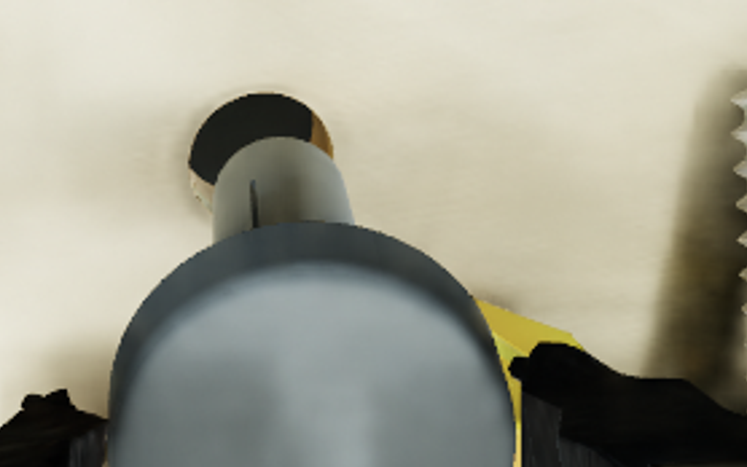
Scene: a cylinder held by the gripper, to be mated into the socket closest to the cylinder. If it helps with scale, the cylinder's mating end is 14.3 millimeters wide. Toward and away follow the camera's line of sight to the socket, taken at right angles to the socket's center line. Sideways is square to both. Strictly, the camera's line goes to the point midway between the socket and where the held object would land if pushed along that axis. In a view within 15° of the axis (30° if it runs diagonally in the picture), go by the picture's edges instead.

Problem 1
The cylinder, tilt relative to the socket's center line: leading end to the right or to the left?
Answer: right
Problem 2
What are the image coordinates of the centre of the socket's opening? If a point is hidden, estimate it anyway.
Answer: [261, 162]
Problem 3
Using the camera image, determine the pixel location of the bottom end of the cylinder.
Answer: [279, 198]
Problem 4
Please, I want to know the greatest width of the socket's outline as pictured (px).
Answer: 146
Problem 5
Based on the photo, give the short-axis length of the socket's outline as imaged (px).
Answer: 133
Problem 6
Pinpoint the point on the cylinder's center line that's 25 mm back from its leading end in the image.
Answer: [292, 298]
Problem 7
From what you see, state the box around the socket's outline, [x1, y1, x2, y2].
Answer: [188, 92, 332, 229]
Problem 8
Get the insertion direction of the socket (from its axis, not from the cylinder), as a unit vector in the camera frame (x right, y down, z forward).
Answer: [-0.13, -0.41, 0.90]
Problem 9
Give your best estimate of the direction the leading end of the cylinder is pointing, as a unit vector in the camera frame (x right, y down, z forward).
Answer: [-0.01, -0.41, 0.91]
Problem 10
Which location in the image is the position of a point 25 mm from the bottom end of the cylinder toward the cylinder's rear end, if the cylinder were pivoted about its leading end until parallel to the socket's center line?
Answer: [326, 296]
